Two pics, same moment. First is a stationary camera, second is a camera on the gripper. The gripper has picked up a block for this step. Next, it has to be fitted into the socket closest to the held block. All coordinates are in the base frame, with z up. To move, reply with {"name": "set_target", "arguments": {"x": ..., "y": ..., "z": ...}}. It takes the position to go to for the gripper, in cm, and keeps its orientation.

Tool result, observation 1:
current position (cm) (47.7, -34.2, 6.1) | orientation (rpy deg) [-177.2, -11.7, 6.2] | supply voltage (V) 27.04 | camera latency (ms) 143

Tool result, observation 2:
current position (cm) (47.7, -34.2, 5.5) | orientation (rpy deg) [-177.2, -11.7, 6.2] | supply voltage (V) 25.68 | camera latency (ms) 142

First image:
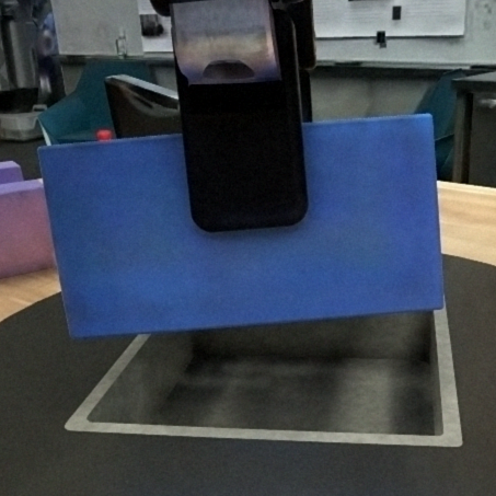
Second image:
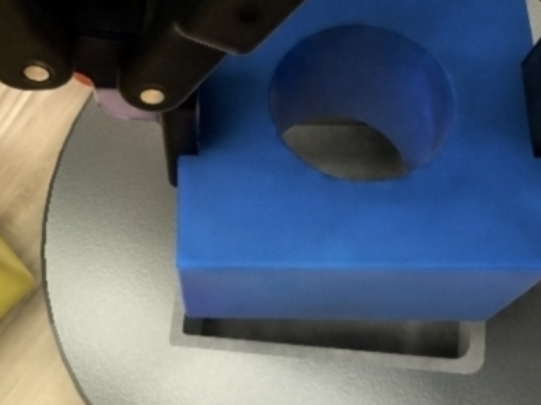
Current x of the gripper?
47.7

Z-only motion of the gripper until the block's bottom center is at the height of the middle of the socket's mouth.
{"name": "set_target", "arguments": {"x": 47.7, "y": -34.2, "z": 4.0}}

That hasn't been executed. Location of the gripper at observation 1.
(47.7, -34.2, 6.1)
